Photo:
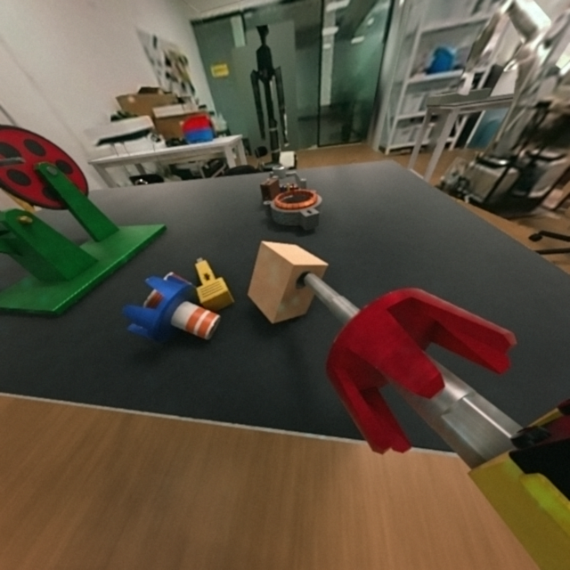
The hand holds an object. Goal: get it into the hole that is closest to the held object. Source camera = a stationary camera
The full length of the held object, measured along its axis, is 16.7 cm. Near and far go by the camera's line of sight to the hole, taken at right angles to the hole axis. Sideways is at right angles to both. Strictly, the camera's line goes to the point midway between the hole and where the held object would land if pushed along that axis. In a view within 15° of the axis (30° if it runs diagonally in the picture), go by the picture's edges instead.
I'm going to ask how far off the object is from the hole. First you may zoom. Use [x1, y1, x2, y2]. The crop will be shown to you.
[260, 230, 360, 330]
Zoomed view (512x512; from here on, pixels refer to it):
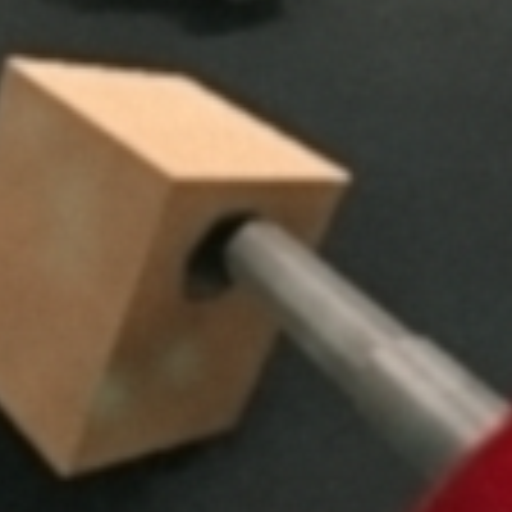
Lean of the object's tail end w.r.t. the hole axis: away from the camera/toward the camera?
toward
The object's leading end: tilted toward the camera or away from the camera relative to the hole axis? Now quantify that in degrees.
away, 20°
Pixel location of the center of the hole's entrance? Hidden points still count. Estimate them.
(222, 256)
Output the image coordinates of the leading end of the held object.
(252, 250)
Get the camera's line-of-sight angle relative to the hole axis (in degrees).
57°
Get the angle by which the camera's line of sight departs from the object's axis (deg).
38°
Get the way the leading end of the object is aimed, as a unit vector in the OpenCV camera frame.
[-0.34, -0.45, 0.83]
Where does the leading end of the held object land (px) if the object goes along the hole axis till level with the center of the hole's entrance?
(233, 236)
